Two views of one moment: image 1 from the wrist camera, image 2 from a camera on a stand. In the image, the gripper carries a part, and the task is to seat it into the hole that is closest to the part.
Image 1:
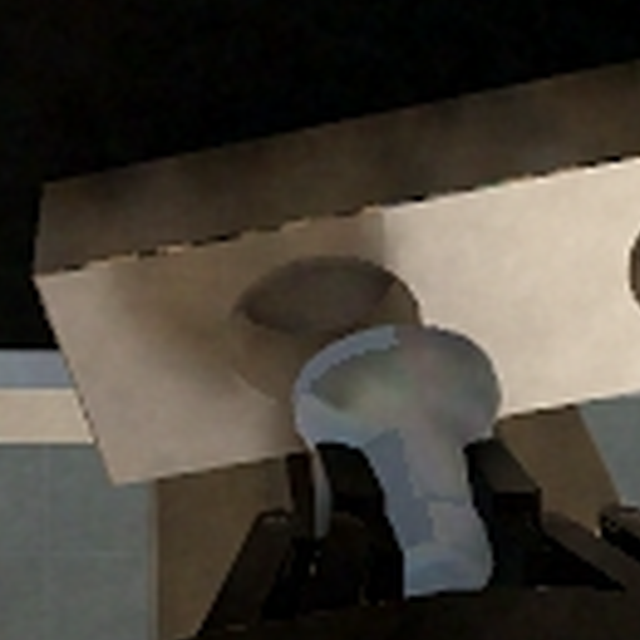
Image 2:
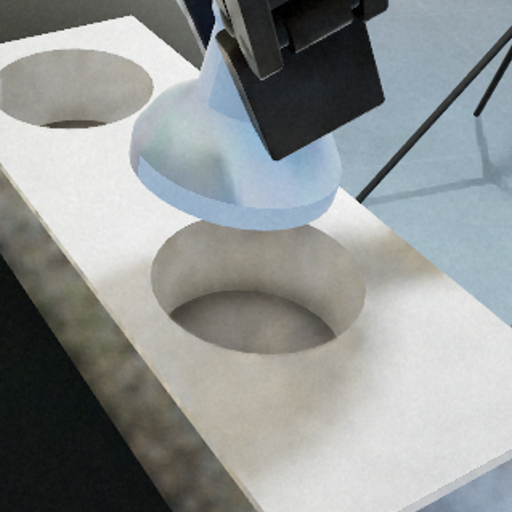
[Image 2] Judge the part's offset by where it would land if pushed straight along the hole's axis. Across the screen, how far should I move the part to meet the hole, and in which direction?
6 mm to the right

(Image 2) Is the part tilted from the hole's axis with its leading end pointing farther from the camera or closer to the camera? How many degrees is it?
4° closer

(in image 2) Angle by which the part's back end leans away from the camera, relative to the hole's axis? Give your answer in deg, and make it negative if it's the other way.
+4

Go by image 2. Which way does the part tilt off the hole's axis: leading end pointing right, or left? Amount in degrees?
8° left

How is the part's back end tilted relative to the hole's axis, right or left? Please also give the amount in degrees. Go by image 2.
8° right

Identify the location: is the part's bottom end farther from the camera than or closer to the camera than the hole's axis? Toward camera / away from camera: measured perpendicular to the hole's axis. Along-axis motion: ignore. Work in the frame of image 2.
Farther

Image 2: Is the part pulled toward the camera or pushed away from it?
pushed
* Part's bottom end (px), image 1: (393, 390)
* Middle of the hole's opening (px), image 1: (323, 333)
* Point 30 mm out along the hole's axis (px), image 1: (351, 464)
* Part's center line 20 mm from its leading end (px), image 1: (418, 498)
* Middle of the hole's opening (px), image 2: (257, 276)
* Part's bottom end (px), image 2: (232, 168)
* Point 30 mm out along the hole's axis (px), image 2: (277, 125)
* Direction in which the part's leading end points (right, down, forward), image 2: [-0.17, 0.75, 0.64]
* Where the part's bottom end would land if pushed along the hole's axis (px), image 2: (225, 245)
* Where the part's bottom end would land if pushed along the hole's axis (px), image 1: (375, 322)
